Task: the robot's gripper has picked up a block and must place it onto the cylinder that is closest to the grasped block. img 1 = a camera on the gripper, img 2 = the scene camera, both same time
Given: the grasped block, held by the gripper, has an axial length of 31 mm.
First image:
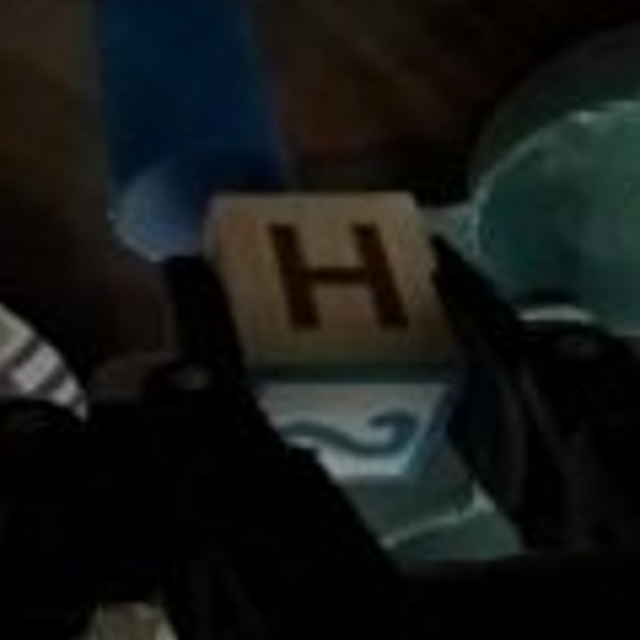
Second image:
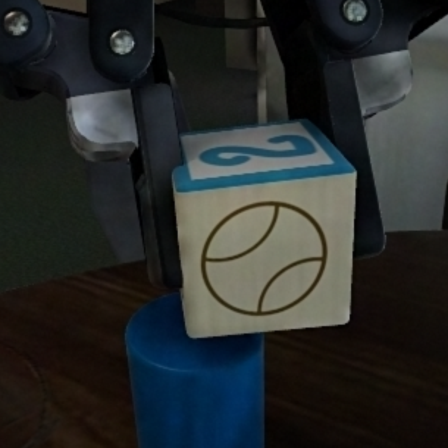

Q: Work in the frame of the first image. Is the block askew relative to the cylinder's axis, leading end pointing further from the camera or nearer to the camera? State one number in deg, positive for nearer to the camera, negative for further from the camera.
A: -1

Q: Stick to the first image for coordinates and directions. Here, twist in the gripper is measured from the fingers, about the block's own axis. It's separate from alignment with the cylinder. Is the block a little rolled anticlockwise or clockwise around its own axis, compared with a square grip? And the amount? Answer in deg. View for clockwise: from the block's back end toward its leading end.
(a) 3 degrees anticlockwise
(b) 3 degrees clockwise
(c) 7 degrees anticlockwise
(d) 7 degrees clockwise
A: d

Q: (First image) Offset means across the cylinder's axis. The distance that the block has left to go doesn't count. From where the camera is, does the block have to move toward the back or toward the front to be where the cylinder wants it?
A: front

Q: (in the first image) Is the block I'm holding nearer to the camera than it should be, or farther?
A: It's farther than it should be.

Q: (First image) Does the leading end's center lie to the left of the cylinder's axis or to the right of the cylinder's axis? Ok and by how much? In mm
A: Right, 12 mm

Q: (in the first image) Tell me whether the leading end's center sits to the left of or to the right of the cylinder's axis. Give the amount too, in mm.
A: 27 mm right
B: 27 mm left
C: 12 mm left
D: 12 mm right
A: D
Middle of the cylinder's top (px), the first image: [203, 211]
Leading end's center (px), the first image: [292, 254]
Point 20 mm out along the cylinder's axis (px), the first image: [222, 316]
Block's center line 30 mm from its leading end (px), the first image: [335, 426]
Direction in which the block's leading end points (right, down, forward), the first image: [-0.07, -0.70, 0.71]
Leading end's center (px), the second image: [254, 290]
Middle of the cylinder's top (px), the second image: [192, 326]
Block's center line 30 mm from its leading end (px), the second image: [251, 154]
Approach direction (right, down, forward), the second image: [0.11, 0.89, 0.44]
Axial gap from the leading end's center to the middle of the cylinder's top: 8 mm
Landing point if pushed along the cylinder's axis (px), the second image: [254, 323]
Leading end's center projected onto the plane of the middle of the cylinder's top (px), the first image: [282, 214]
